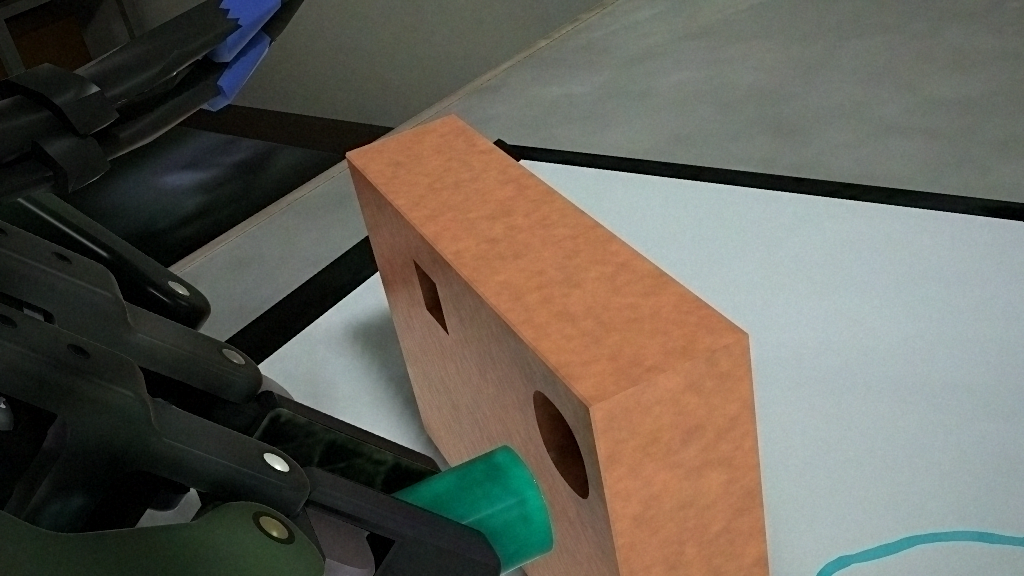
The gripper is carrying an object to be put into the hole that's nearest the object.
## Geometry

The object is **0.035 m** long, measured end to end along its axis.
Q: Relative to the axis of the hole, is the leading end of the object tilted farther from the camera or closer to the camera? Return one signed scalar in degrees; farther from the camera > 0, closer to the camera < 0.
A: 1

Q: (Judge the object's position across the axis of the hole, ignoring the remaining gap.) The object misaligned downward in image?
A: Yes

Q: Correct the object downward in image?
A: No
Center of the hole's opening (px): (560, 444)
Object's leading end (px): (528, 497)
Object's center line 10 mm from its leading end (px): (475, 521)
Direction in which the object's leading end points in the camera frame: [0.89, -0.35, 0.29]
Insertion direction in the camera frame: [0.89, -0.37, 0.28]
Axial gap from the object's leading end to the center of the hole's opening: 8.7 mm
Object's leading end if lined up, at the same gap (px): (515, 465)
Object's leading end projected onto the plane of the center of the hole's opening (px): (572, 475)
